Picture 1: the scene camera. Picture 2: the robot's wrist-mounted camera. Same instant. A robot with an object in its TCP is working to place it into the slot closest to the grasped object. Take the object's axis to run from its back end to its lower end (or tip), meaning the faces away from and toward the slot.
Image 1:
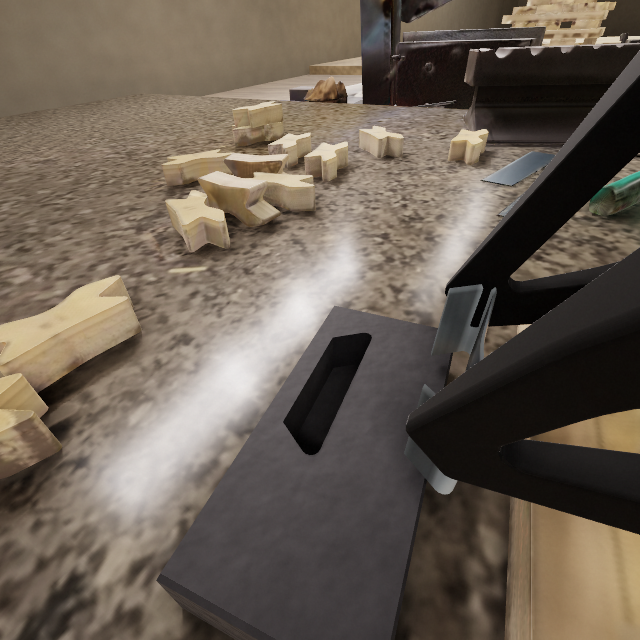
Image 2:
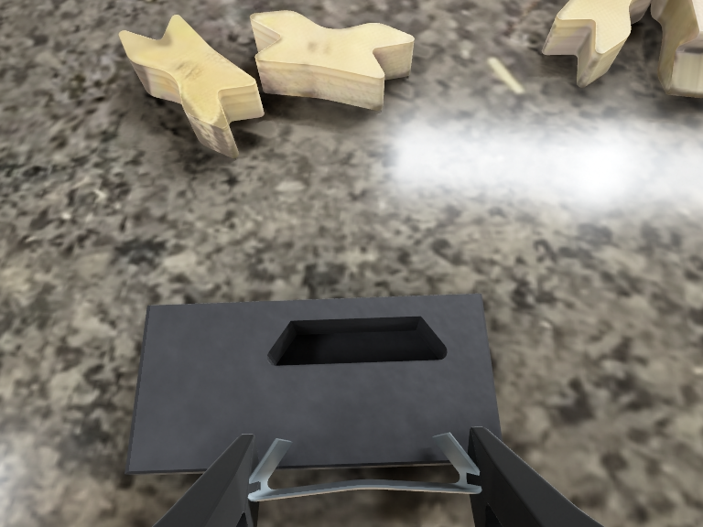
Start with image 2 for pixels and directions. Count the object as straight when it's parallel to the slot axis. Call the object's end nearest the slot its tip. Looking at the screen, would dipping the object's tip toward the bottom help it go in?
Yes

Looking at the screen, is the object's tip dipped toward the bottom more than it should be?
No

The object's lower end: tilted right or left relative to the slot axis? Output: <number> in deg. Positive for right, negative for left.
0

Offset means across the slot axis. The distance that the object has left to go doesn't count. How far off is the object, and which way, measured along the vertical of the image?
30.6 mm toward the bottom

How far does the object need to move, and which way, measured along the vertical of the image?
30.6 mm toward the top

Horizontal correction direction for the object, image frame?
left

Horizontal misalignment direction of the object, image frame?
right
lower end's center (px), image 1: (441, 404)
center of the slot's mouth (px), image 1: (329, 380)
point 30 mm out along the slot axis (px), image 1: (327, 294)
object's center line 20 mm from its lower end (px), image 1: (461, 347)
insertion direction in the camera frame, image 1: [0.04, 0.78, 0.62]
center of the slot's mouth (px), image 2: (356, 340)
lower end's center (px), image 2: (363, 463)
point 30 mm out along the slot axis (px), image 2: (355, 303)
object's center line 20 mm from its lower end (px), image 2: (363, 465)
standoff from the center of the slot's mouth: 2.7 mm
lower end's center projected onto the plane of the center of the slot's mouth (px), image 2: (363, 464)
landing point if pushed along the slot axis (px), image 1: (439, 410)

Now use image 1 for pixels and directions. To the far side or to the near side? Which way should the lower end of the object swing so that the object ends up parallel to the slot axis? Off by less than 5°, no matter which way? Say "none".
none
